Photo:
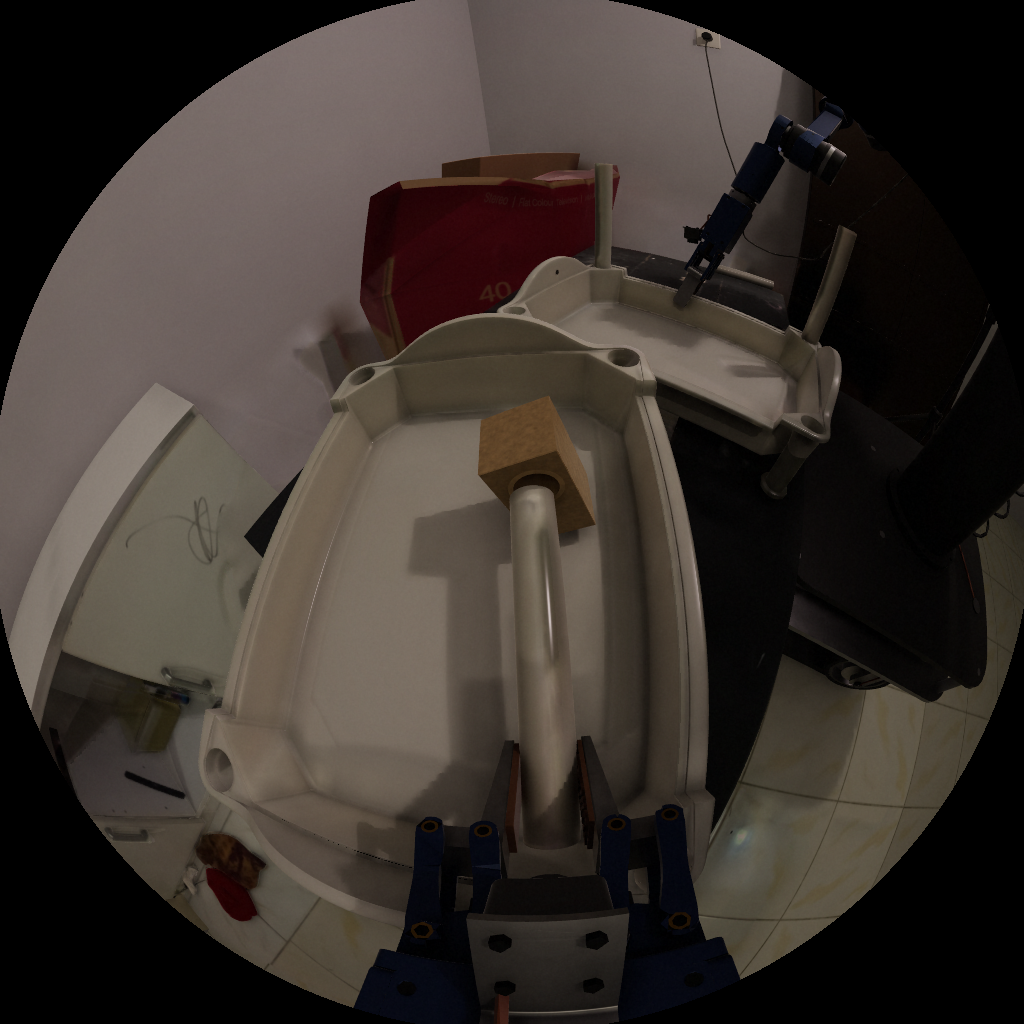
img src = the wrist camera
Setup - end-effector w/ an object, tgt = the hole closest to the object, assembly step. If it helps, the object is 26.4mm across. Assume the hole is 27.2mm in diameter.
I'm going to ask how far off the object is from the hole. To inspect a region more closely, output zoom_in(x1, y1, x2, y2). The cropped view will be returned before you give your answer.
zoom_in(390, 410, 650, 670)
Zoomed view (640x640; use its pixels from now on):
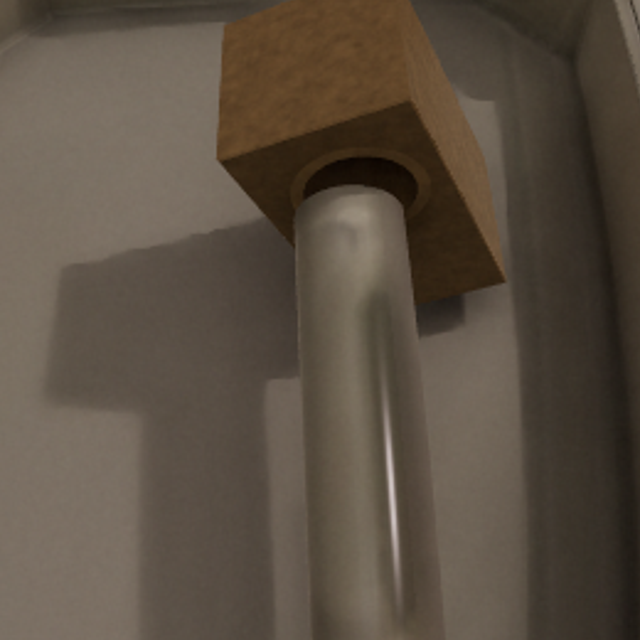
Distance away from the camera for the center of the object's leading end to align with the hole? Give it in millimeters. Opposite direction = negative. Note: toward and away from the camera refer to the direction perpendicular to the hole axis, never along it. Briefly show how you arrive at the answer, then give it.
Leading end at (348, 216), hole at (360, 193)
Gap along the axis ≈ 2.2 mm
Pushed straight in, it lands at (348, 209)
Its miss has a component of 15.0 px away from the camera
Scale that way ≈ 2.5 px/mm
Offset = 15.0 / 2.5 = 6.0 mm
Answer: -6.0
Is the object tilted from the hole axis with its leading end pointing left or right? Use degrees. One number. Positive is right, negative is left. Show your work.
Leading end at (348, 216)
50 mm back along its center line: (363, 410)
If it were straight, that would be at (360, 407)
The difference has a component of 2.8 px right
At about 4.7 px/mm, that's 2.8 / 4.7 = 0.6 mm
Its tail end leans asin(0.6 / 50) = 1° that way, so its leading end points left
Answer: -1
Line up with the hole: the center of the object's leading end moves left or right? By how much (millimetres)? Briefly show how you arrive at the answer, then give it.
Leading end at (348, 216), hole at (360, 193)
Gap along the axis ≈ 2.2 mm
Pushed straight in, it lands at (348, 209)
Its miss has a component of 13.5 px left
Scale that way ≈ 4.17 px/mm
Offset = 13.5 / 4.17 = 3.2 mm
Answer: right, 3.2 mm
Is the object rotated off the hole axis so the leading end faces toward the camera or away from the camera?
toward
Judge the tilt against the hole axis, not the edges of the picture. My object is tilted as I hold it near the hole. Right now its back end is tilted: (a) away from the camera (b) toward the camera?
a
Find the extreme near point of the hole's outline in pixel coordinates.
(358, 156)
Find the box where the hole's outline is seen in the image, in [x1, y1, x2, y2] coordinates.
[303, 156, 417, 226]
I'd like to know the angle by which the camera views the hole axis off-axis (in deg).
53 deg
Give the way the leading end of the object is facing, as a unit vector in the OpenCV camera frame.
[-0.04, -0.85, 0.53]
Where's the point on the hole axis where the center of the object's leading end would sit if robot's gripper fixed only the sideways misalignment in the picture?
(361, 200)
